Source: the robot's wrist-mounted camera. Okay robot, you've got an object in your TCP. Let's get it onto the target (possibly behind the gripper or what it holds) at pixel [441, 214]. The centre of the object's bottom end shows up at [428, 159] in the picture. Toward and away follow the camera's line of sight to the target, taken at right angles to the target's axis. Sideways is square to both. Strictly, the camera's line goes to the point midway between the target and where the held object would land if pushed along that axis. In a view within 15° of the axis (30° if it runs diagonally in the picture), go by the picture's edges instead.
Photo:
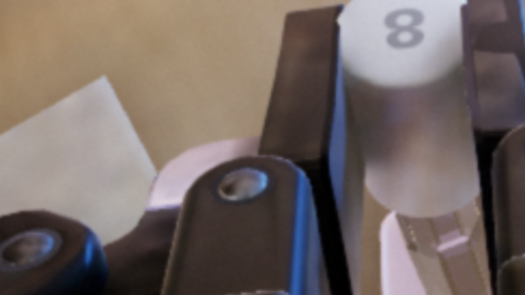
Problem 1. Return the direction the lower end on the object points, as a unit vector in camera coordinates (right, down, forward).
[0.07, 0.71, 0.70]
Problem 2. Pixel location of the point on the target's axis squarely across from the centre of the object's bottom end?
[425, 171]
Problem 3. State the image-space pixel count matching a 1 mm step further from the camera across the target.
6.7
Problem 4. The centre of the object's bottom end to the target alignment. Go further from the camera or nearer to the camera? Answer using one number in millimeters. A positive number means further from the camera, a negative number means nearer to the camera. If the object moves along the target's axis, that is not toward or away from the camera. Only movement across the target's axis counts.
-1.5
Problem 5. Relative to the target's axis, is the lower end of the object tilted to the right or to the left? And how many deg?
Left, 6°
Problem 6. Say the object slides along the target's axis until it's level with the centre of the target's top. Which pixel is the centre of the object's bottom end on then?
[443, 202]
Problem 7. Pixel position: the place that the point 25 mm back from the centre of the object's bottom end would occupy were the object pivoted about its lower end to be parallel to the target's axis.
[397, 76]
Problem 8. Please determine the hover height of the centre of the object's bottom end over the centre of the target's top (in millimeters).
15.8 mm
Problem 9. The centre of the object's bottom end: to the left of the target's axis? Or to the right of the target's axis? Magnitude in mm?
Right, 0.8 mm
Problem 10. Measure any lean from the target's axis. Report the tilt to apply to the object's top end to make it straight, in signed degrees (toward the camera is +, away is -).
+10°
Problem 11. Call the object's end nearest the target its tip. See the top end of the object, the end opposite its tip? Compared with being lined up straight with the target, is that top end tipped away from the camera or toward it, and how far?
Away from the camera, 10 degrees.
